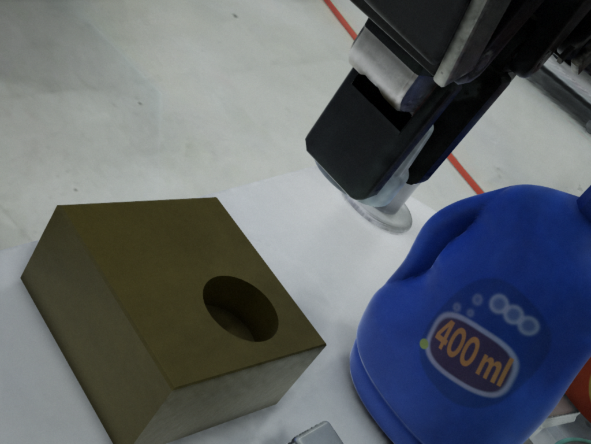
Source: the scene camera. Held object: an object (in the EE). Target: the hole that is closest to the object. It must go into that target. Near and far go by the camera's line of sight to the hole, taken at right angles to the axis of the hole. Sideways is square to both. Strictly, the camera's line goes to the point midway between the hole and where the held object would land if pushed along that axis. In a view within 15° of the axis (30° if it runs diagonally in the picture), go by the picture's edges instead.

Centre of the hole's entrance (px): (241, 307)
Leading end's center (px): (351, 174)
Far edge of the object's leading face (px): (362, 159)
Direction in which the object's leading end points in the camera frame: [-0.51, 0.70, 0.50]
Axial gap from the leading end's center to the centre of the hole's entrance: 6.00 cm
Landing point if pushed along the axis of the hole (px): (241, 321)
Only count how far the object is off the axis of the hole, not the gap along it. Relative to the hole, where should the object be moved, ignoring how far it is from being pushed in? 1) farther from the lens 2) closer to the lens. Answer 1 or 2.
1
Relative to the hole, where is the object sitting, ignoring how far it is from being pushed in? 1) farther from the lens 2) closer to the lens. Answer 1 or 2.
2
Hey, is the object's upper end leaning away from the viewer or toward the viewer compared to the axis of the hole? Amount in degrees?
1° toward
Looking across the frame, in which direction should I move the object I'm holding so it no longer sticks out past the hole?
To the left.
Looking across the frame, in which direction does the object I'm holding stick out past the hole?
To the right.
